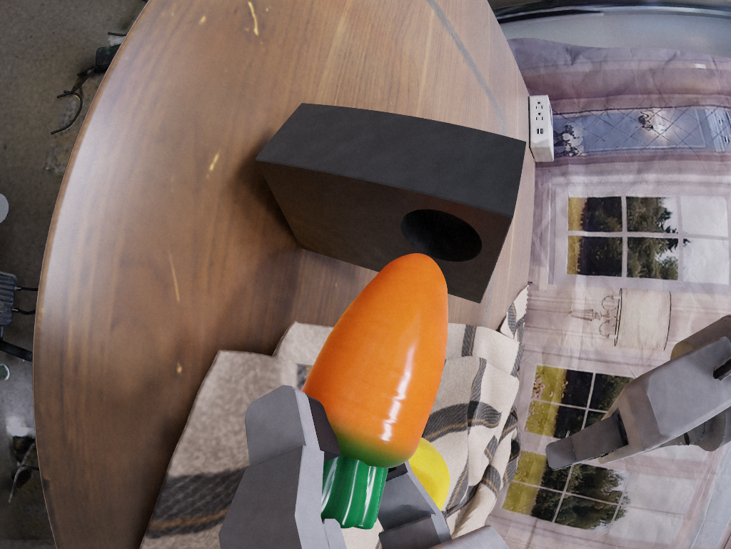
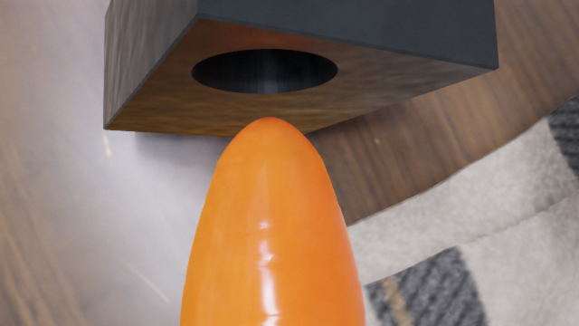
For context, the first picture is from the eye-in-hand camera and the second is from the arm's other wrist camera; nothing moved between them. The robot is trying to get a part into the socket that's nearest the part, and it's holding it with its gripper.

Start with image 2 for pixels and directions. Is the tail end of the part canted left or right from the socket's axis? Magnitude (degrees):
0°

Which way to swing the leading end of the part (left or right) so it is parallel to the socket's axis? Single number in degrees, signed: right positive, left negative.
0

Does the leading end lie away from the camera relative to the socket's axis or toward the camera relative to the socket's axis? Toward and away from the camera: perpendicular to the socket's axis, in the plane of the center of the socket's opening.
away

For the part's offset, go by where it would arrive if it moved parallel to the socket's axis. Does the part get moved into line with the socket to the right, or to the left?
left

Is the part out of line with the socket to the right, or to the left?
right

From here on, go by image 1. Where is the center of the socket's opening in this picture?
(440, 237)

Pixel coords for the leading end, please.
(424, 257)

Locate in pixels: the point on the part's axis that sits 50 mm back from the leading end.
(371, 388)

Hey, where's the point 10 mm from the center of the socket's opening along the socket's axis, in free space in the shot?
(432, 259)

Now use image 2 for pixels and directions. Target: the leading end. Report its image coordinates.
(269, 117)

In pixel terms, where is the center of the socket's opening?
(264, 74)

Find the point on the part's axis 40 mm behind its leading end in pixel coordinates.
(272, 306)

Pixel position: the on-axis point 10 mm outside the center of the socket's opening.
(266, 121)

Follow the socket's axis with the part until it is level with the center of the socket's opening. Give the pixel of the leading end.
(268, 80)

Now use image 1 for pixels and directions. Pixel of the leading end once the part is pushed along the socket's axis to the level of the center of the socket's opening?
(431, 238)
